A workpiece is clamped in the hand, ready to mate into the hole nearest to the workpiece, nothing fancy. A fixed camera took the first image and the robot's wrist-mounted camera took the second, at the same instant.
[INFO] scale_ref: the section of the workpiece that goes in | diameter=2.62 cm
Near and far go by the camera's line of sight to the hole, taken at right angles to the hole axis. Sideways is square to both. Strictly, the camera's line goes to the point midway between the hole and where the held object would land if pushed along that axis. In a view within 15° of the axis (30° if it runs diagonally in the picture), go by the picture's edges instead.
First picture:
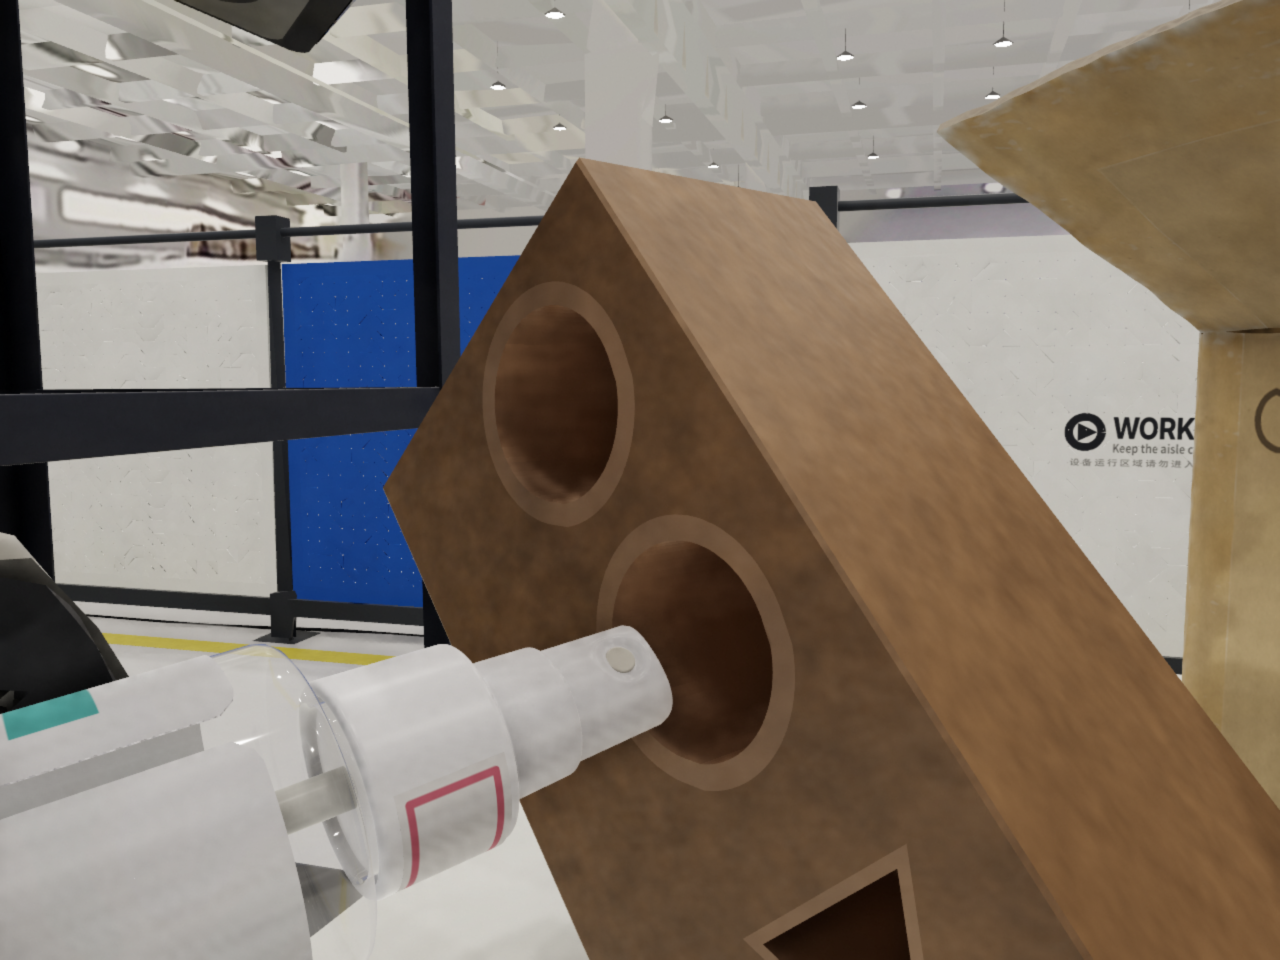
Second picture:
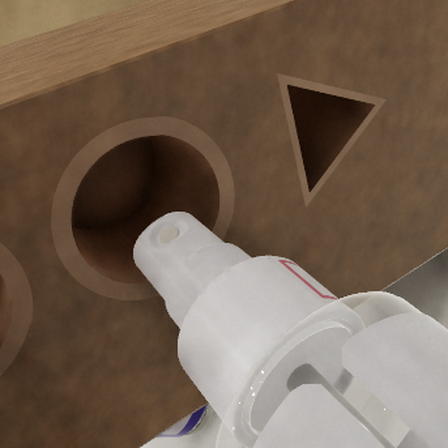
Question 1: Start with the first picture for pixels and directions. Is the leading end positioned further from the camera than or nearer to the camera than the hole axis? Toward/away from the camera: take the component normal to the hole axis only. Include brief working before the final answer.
The first picture: leading end at x=643, y=673, hole at x=685, y=651
The second picture: leading end at x=165, y=241, hole at x=150, y=211
Let g be the gap along the axis, d the offset away from the first picture's camera, and s the offset downward in the first picture
s ≈ 1.4 mm
In the first picture it looks 6.6 mm out along the axis: 0.73 g + 0.69 d = 6.6
In the second picture it looks 2.8 mm across the axis (down is positive): 0.75 d - 0.66 s = 2.8
Solving: g = 4.3 mm, d = 5.0 mm
Answer: further

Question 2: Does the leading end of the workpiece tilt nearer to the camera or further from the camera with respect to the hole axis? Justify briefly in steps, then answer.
If it were straight, the workpiece would be seen about 49° from end-on
It's seen about 60° from end-on
Its tail end leans 60 - 49 = 11° further from the camera, so its leading end points nearer to the camera
Answer: nearer

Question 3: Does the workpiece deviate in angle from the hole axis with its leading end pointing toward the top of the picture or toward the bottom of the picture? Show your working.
Leading end at x=643, y=673
50 mm back along its center line: x=292, y=808
If it were straight, that would be at x=307, y=763
The difference has a component of 42.4 px toward the bottom of the picture
At about 9.14 px/mm, that's 42.4 / 9.14 = 4.6 mm
Its tail end leans asin(4.6 / 50) = 5° that way, so its leading end points toward the top of the picture
Answer: up
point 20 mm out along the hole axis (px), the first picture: x=576, y=679
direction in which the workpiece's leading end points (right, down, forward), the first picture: [0.81, -0.21, 0.55]
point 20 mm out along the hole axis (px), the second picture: x=194, y=246
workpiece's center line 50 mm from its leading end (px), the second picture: x=327, y=405
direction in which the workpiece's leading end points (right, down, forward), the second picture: [-0.61, -0.46, 0.64]
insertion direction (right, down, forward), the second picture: [-0.56, -0.31, 0.77]
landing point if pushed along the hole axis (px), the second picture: x=156, y=234
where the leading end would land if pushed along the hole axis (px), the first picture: x=665, y=667

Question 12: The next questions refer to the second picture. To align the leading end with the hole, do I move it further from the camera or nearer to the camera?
nearer

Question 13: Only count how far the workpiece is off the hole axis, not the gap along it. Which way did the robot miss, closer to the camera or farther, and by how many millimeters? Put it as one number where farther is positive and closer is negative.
+4.5 mm
